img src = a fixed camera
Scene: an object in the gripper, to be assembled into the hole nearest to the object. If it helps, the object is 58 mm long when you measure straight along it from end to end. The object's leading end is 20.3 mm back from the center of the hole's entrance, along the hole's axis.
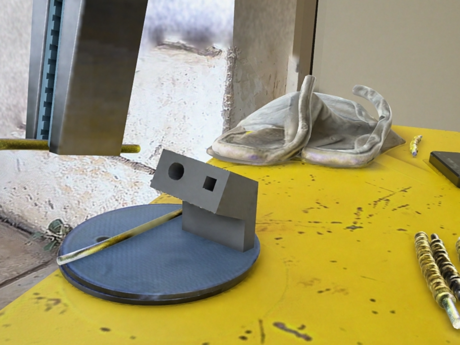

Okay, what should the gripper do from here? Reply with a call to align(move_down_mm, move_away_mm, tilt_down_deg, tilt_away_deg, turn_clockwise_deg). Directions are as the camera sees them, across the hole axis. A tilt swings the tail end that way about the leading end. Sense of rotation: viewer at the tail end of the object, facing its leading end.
align(3.8, -4.6, -12, 0, 0)

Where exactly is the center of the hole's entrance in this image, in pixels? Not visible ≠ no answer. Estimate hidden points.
[176, 171]

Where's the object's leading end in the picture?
[138, 148]

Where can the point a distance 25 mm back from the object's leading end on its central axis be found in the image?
[84, 146]

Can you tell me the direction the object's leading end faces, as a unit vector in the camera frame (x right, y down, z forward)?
[0.54, -0.02, 0.84]

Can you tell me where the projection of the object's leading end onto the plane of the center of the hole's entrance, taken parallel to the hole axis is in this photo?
[170, 159]

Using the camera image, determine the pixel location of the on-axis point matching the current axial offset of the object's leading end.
[143, 161]
